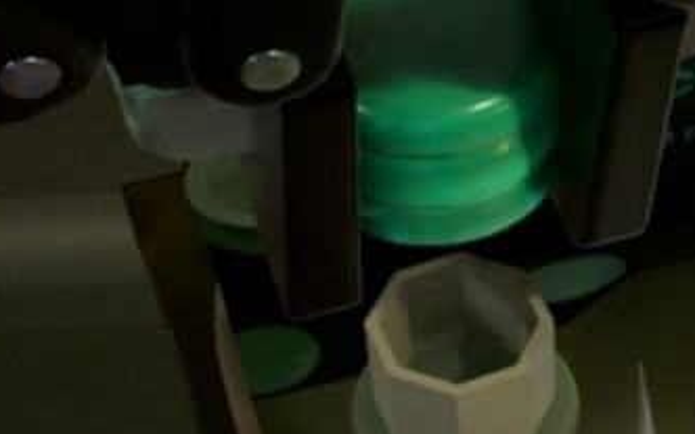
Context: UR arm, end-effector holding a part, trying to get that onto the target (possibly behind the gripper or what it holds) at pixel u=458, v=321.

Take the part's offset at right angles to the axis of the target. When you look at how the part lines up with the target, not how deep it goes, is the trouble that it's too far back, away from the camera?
Yes
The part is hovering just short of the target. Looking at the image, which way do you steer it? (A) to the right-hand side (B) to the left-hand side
A
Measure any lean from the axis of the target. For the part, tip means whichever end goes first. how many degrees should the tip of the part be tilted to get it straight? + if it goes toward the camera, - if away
-2°
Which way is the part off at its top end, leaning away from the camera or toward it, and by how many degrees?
Away from the camera, 2°
